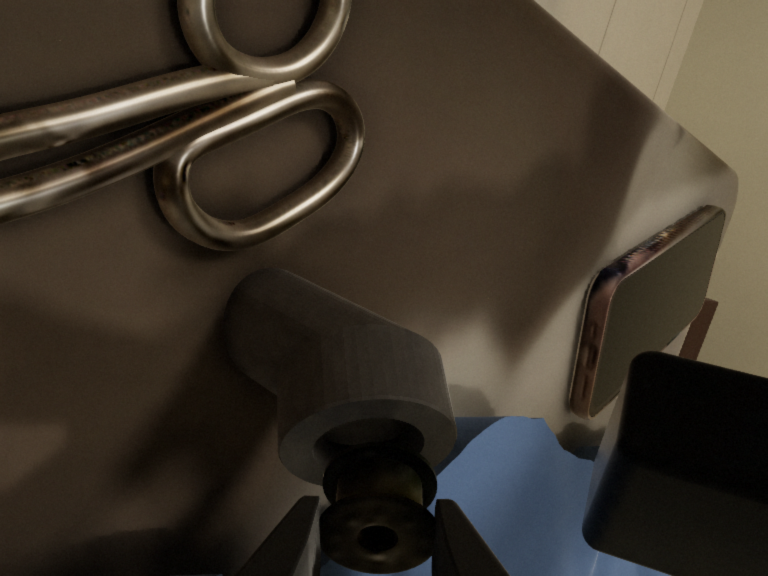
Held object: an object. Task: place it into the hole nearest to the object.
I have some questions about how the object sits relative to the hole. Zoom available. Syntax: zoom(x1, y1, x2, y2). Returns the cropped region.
zoom(270, 290, 540, 560)
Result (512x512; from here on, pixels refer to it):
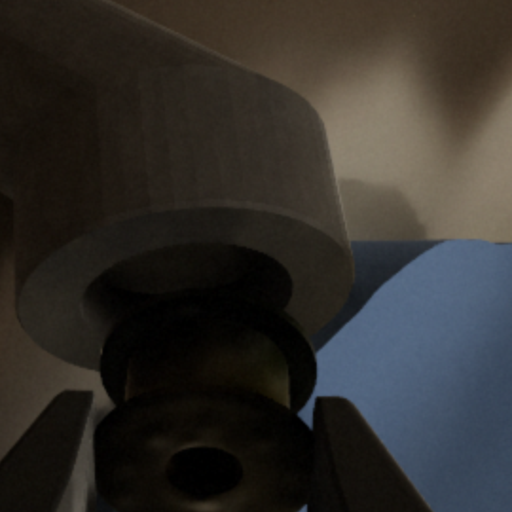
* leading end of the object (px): [208, 364]
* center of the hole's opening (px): [187, 300]
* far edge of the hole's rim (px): [193, 349]
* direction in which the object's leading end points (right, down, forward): [0.03, -0.55, 0.83]
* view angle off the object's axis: 50°
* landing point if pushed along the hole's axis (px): [196, 261]
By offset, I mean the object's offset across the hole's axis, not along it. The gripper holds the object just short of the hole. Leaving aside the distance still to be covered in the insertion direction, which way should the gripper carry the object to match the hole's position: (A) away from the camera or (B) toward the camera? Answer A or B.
A
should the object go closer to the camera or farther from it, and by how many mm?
farther from the camera, 7.5 mm
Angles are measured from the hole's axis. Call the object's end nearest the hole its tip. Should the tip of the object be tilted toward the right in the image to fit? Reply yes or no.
no
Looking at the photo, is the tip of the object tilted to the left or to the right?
To the right.
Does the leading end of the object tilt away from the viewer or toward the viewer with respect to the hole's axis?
away
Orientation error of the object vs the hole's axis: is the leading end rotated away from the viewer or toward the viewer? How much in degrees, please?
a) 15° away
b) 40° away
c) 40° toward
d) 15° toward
a
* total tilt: 16°
